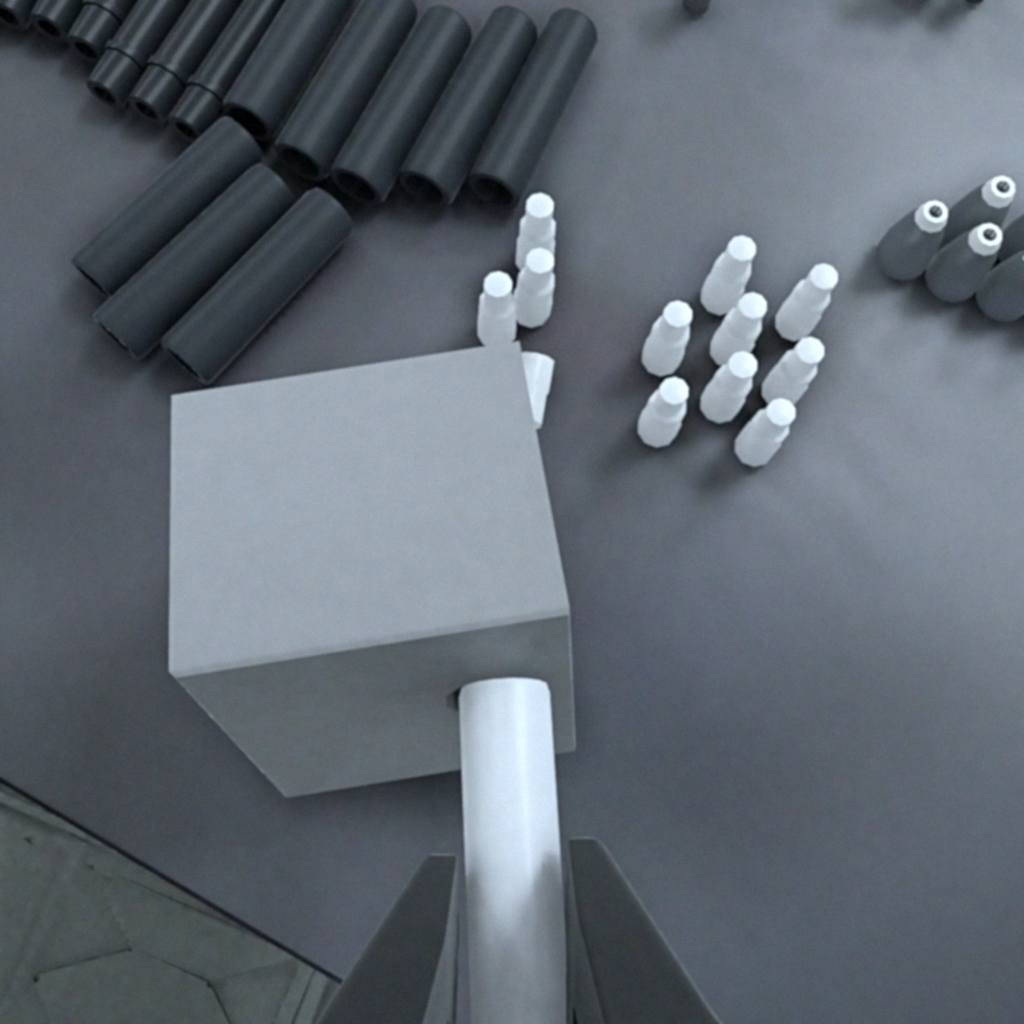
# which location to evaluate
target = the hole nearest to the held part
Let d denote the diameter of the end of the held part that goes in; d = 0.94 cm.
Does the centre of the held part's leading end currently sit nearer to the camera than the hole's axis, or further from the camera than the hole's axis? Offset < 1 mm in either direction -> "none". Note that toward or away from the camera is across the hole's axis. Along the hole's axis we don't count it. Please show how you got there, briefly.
Leading end at [504, 687], hole at [489, 696]
Gap along the axis ≈ 2.6 mm
Pushed straight in, it lands at [500, 663]
Its miss has a component of 30.2 px nearer to the camera
Scale that way ≈ 3.29 px/mm
Offset = 30.2 / 3.29 = 9.2 mm
Final answer: nearer
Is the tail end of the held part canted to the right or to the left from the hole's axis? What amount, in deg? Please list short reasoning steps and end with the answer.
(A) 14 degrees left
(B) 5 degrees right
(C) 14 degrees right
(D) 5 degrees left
Leading end at [504, 687]
20 mm back along its center line: [514, 887]
If it were straight, that would be at [533, 881]
The difference has a component of 19.9 px to the left
At about 10.25 px/mm, that's 19.9 / 10.25 = 1.9 mm
Its tail end leans asin(1.9 / 20) = 5° that way, so its leading end points to the right
Final answer: D
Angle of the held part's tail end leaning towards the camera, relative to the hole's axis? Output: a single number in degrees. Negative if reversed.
-9
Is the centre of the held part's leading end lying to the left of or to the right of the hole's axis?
right
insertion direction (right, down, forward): [-0.14, -0.86, 0.49]
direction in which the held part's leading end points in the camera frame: [-0.05, -0.94, 0.35]
